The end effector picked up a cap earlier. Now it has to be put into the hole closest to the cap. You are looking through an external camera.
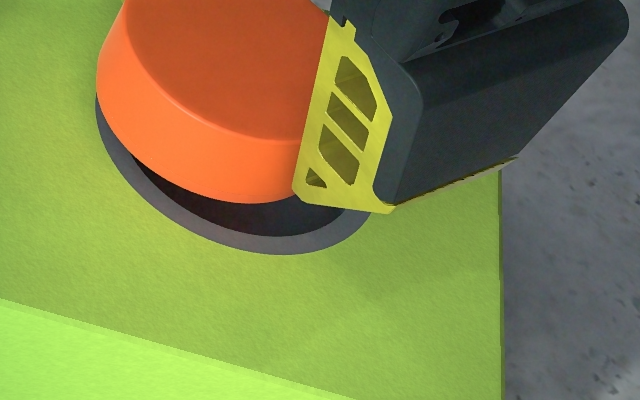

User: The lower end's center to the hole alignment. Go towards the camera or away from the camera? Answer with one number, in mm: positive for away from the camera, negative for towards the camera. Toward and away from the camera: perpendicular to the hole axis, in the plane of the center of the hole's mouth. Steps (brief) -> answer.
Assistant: Lower end at [213, 110], hole at [240, 137]
Gap along the axis ≈ 3.0 mm
Pushed straight in, it lands at [208, 120]
Its miss has a component of 0.6 px away from the camera
Scale that way ≈ 3.29 px/mm
Offset = 0.6 / 3.29 = 0.2 mm
So: -0.2
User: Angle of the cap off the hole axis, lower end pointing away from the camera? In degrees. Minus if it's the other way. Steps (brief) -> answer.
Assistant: Lower end at [213, 110]
10 mm back along its center line: [230, 76]
If it were straight, that would be at [230, 77]
The difference has a component of 0.6 px away from the camera
At about 3.28 px/mm, that's 0.6 / 3.28 = 0.2 mm
Its upper end leans asin(0.2 / 10) = 1° that way, so its lower end points towards the camera
So: -1
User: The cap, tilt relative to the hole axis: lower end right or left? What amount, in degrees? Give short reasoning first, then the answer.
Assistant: Lower end at [213, 110]
10 mm back along its center line: [230, 76]
If it were straight, that would be at [230, 77]
The difference has a component of 0.2 px right
At about 5.04 px/mm, that's 0.2 / 5.04 = 0.0 mm
Its upper end leans asin(0.0 / 10) = 0° that way
So: 0°
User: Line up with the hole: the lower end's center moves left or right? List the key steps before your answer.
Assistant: Lower end at [213, 110], hole at [240, 137]
Gap along the axis ≈ 3.0 mm
Pushed straight in, it lands at [208, 120]
Its miss has a component of 35.8 px left
Scale that way ≈ 4.94 px/mm
Offset = 35.8 / 4.94 = 7.2 mm
So: right
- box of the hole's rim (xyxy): [118, 44, 359, 235]
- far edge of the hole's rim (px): [276, 63]
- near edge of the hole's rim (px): [200, 217]
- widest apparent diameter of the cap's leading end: 247 px
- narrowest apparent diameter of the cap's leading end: 160 px
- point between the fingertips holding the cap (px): [229, 96]
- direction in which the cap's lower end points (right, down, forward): [-0.37, 0.65, 0.66]
